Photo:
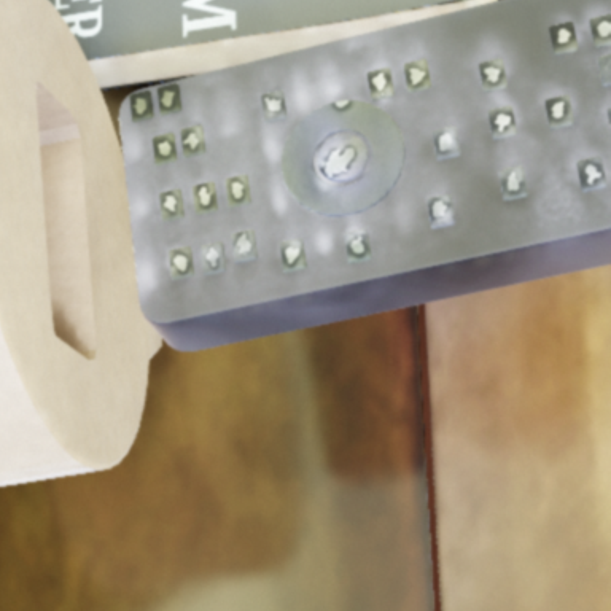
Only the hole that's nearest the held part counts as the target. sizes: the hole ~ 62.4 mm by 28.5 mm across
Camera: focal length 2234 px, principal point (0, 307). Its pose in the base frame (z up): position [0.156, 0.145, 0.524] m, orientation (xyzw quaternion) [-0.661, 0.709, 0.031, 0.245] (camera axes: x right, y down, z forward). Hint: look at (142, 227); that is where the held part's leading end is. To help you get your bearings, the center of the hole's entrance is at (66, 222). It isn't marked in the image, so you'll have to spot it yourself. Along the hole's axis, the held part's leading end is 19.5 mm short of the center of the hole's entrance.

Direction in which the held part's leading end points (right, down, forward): [-0.93, 0.21, 0.30]
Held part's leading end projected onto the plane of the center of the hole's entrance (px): (62, 243)
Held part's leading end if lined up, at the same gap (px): (145, 206)
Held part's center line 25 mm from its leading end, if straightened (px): (247, 205)
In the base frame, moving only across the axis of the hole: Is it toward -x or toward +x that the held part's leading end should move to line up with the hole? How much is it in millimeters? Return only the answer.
6.3 mm +x
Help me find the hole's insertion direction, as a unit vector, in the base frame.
[-0.05, 1.00, 0.00]
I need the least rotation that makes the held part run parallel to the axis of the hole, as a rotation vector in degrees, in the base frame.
[-2, 0, -2]
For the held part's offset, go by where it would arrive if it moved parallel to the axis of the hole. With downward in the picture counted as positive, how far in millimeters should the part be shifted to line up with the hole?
-4.4 mm
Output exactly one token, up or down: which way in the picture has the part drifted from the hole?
down
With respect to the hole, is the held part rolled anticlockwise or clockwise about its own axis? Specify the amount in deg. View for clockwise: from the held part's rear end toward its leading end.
3° clockwise
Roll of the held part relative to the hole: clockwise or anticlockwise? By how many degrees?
3° clockwise
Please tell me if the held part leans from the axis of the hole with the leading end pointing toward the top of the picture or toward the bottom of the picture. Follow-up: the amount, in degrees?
1° down
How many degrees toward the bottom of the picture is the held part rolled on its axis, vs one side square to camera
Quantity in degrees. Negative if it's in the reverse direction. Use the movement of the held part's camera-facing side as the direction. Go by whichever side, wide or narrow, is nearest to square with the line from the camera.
-25
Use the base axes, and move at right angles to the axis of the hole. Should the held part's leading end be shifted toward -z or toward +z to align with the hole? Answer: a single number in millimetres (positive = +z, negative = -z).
-4.0
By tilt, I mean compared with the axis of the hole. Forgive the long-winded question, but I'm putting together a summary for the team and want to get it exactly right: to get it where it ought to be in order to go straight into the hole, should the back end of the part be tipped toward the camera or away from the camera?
Toward
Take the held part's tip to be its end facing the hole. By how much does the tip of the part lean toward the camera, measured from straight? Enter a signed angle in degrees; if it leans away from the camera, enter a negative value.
3°
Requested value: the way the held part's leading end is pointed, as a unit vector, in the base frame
[-0.10, 0.99, 0.04]
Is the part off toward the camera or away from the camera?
toward the camera
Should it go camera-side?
No.
